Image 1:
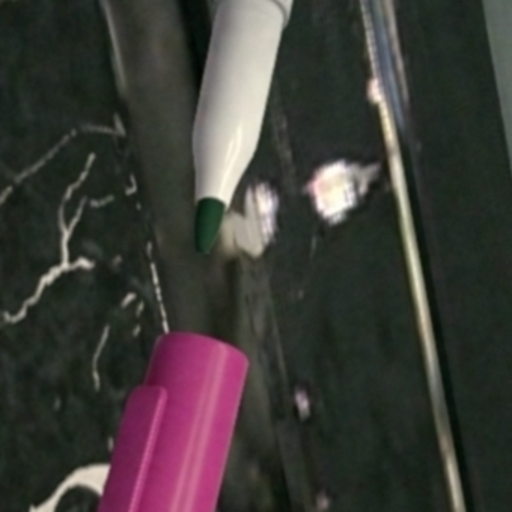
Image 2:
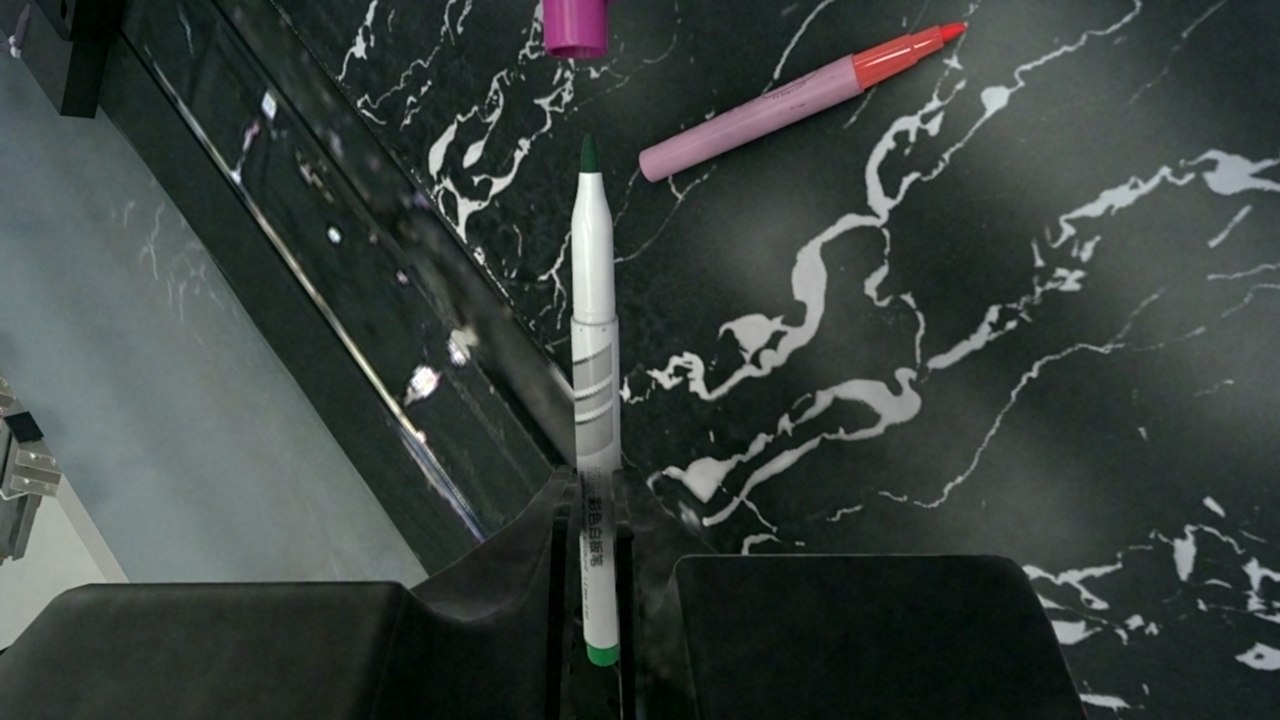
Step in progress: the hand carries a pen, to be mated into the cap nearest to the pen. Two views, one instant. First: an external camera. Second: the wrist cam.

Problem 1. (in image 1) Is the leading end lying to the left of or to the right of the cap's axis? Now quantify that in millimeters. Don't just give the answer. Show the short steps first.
Leading end at (201, 253), cap at (202, 351)
Gap along the axis ≈ 12.9 mm
Pushed straight in, it lands at (175, 353)
Its miss has a component of 25.5 px to the left
Scale that way ≈ 8.73 px/mm
Offset = 25.5 / 8.73 = 2.9 mm
Answer: 2.9 mm left

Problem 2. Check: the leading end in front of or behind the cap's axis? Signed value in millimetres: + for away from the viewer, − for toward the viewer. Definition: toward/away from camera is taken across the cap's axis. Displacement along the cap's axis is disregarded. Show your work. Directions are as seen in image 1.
Image 1: leading end at (201, 253), cap at (202, 351)
Image 2: leading end at (589, 133), cap at (576, 52)
Let g be the gap along the axis, d the offset away from image 1's camera, and s the offset to the right in image 1
s ≈ -2.9 mm
In image 1 it looks 11.2 mm out along the axis: 0.95 g - 0.32 d = 11.2
In image 2 it looks 13.4 mm out along the axis: 0.98 g + 0.18 d - 0.06 s = 13.4
Solving: g = 12.9 mm, d = 3.3 mm
Answer: +3.3

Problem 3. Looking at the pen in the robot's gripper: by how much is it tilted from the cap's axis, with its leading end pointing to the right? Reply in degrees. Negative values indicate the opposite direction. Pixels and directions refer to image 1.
+3

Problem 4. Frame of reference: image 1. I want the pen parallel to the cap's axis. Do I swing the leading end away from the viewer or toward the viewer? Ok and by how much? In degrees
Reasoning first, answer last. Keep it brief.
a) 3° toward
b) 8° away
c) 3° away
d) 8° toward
Leading end at (201, 253)
30 mm back along its center line: (242, 52)
If it were straight, that would be at (257, 36)
The difference has a component of 16.8 px away from the viewer
At about 3.84 px/mm, that's 16.8 / 3.84 = 4.4 mm
Its tail end leans asin(4.4 / 30) = 8° that way, so its leading end points toward the viewer
Answer: b
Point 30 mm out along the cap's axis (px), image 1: (260, 121)
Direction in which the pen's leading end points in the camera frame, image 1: [-0.21, 0.85, -0.48]
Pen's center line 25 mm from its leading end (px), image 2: (593, 265)
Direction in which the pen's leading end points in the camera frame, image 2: [0.00, -0.91, -0.42]
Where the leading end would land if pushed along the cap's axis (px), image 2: (587, 57)

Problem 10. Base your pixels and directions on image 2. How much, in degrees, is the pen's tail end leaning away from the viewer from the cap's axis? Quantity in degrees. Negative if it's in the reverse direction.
+9

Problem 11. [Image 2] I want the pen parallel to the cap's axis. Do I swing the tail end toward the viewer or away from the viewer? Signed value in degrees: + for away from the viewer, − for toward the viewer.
-9
